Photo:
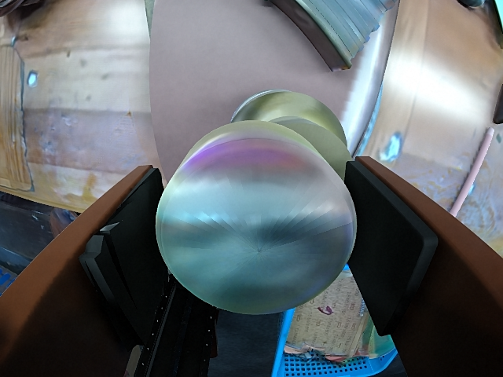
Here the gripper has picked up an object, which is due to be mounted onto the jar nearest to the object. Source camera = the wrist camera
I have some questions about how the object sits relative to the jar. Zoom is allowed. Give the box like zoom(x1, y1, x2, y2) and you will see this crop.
zoom(80, 40, 370, 330)
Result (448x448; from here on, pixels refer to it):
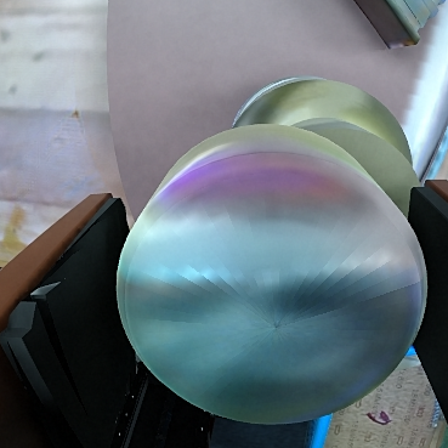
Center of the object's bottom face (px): (269, 253)
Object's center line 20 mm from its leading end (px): (273, 316)
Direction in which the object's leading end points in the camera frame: [-0.02, -0.40, 0.92]
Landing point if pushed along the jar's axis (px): (268, 232)
